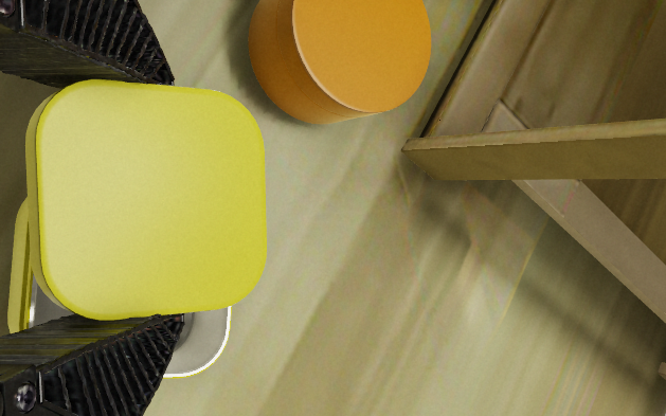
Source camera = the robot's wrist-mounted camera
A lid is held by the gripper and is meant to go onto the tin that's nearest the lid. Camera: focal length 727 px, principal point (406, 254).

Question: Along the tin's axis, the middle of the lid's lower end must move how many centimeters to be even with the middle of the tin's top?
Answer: 1.28 cm

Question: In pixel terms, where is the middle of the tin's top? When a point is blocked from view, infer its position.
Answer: (140, 280)

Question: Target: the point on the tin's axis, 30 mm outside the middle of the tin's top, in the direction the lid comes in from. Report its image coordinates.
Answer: (175, 287)

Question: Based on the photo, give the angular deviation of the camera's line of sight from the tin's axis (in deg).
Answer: 15

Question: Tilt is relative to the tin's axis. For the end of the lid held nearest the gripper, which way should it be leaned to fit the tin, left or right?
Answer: left

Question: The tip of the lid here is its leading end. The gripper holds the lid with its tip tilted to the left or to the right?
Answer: The tip is tilted to the left.

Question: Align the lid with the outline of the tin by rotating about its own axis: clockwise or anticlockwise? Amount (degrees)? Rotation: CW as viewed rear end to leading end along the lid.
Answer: 6° clockwise

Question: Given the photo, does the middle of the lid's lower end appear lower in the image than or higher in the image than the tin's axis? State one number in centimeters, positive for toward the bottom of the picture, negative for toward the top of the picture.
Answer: -2.07

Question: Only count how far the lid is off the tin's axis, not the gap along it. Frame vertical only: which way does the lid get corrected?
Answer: Toward the bottom

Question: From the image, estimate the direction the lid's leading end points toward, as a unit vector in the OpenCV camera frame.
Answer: [-0.62, -0.04, 0.78]

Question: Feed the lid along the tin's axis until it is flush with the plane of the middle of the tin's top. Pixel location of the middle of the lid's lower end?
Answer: (134, 202)

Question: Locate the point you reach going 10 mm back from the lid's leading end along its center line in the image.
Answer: (162, 200)

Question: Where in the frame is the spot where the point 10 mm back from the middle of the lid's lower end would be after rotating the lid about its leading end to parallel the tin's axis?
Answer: (159, 200)
